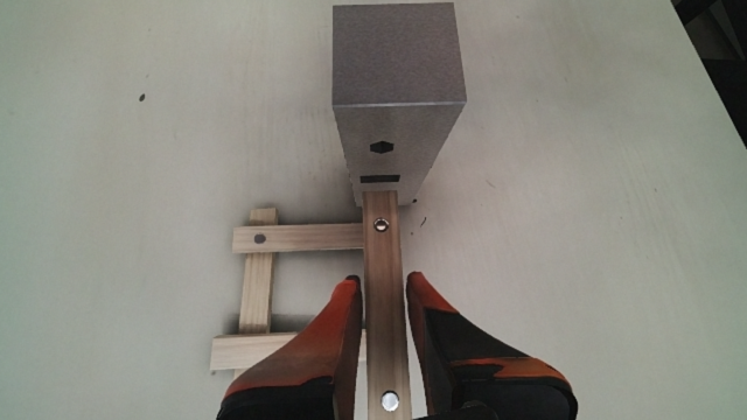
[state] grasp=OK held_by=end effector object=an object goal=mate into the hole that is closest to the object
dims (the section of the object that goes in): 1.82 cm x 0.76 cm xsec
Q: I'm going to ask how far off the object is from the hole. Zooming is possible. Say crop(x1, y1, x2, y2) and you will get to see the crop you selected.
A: crop(270, 140, 460, 330)
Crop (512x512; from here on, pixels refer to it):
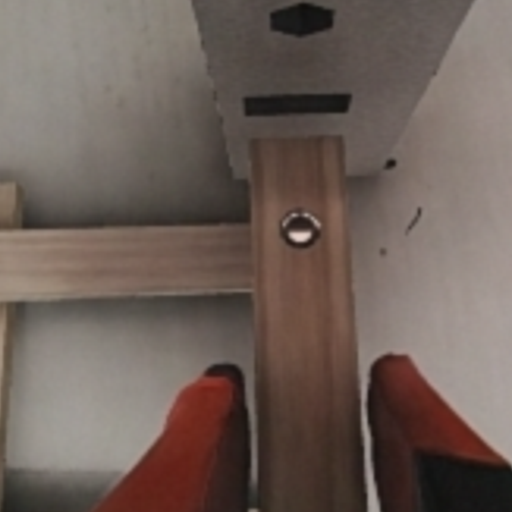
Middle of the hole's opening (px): [296, 104]
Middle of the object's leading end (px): [295, 142]
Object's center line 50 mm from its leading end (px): [308, 411]
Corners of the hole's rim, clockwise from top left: [241, 96], [352, 93], [347, 112], [244, 116]
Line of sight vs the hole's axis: 69°
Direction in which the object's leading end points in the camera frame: [-0.04, -0.96, 0.27]
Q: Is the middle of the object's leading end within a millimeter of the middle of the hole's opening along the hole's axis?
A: No
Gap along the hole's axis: 9.1 mm
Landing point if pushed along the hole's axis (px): [293, 99]
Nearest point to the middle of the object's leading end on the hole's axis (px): [298, 147]
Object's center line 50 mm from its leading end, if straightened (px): [306, 410]
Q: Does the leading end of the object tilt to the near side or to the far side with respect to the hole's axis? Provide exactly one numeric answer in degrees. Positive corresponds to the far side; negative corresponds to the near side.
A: 2
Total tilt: 2°
